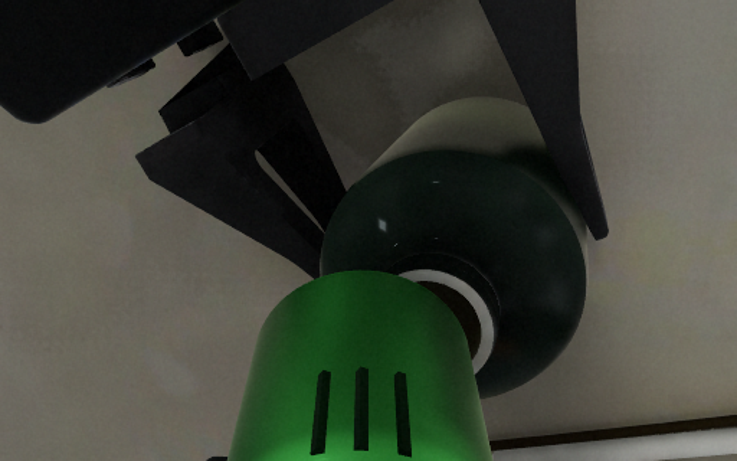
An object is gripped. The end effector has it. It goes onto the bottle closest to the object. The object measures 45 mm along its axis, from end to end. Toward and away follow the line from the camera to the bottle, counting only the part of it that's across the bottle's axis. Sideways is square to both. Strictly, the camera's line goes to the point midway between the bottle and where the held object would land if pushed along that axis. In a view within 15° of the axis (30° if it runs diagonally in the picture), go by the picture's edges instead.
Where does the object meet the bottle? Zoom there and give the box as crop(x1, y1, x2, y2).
crop(210, 71, 600, 461)
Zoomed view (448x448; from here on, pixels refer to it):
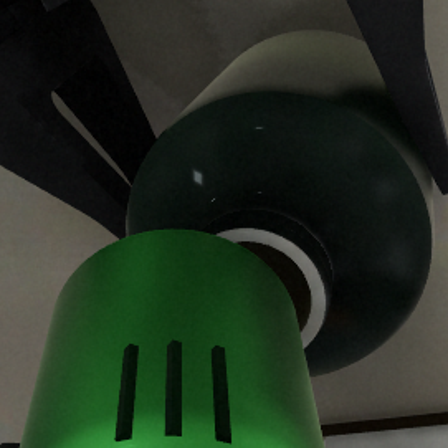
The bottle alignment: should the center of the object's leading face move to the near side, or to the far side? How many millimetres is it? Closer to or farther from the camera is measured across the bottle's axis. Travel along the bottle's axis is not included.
0 mm
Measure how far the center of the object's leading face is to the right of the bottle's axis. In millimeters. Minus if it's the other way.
-8
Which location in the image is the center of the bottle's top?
(249, 300)
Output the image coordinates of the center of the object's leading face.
(174, 338)
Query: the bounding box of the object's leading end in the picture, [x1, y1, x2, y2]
[50, 228, 298, 437]
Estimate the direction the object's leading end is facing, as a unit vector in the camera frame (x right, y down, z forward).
[0.00, -0.40, 0.91]
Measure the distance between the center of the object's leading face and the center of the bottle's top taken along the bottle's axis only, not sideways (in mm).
21
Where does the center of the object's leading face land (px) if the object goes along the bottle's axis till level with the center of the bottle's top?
(205, 279)
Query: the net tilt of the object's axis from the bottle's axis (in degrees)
15
